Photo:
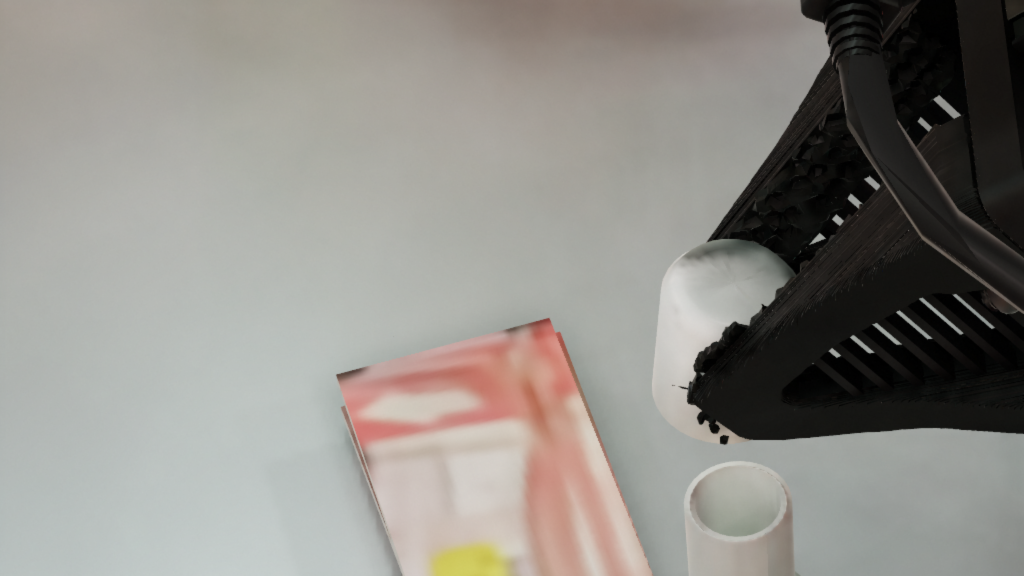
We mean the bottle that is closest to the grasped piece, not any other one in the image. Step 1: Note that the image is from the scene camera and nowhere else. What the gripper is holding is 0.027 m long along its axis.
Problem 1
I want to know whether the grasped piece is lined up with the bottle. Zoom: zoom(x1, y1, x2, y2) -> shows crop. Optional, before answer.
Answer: zoom(490, 116, 950, 576)
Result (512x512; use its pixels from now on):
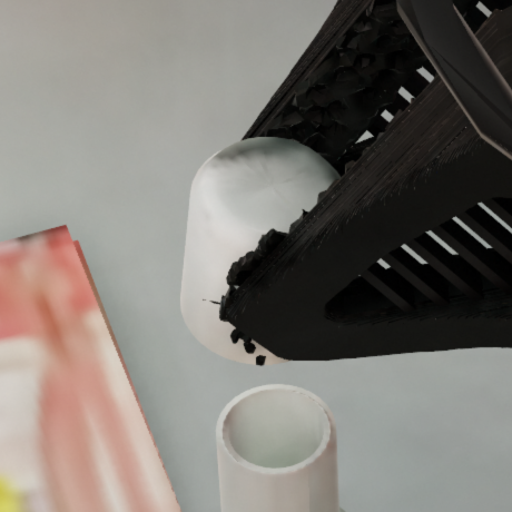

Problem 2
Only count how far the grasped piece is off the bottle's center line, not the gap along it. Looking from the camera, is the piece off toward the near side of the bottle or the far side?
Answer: Far side

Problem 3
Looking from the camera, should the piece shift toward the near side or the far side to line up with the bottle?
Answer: Near side

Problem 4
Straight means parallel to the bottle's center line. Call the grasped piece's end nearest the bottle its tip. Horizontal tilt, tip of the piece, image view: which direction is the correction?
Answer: Right

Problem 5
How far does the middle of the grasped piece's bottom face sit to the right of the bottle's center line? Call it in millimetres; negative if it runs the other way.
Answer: -1.8
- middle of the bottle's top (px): (276, 430)
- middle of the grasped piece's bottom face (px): (257, 305)
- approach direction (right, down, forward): [0.08, 0.67, 0.74]
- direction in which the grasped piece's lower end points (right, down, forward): [-0.03, 0.66, 0.75]
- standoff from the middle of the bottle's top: 26.5 mm
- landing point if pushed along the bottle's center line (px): (263, 415)
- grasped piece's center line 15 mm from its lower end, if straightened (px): (253, 239)
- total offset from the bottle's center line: 3.7 mm
